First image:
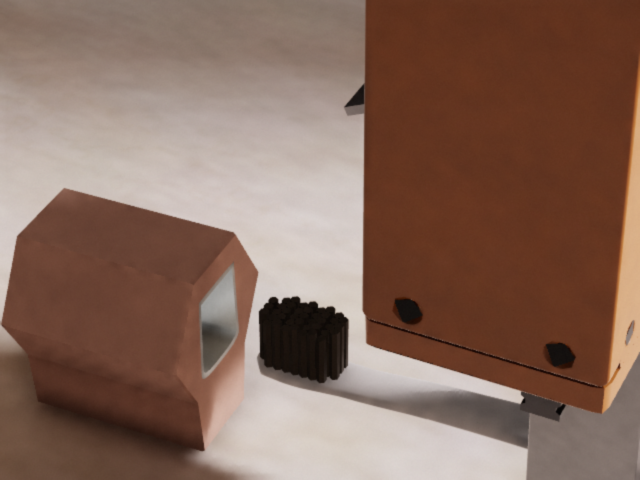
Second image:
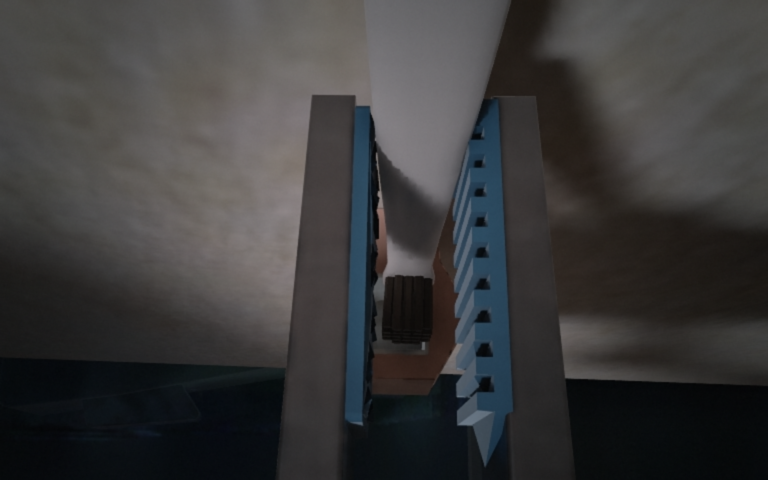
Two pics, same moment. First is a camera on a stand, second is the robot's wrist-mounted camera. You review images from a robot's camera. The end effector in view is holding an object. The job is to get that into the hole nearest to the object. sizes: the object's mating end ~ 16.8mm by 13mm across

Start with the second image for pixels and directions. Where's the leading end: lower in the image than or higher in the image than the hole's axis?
lower
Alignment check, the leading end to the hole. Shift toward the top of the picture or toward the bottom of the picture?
up
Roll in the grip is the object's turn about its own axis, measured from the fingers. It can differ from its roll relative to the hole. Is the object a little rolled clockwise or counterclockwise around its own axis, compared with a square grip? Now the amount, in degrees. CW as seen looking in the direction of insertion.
1.8° clockwise
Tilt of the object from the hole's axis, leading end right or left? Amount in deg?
0.5° left
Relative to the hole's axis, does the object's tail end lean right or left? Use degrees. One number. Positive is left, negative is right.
-0.5
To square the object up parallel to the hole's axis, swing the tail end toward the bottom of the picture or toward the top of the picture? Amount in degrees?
0.5° down
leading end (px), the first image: [260, 331]
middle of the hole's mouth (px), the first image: [218, 321]
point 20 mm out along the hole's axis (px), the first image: [296, 343]
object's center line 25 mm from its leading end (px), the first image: [360, 360]
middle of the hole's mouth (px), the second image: [397, 312]
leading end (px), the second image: [406, 314]
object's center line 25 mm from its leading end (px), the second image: [409, 290]
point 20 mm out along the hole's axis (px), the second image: [397, 296]
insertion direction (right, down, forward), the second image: [0.02, 0.31, 0.95]
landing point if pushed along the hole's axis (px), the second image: [406, 322]
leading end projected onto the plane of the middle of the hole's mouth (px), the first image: [213, 318]
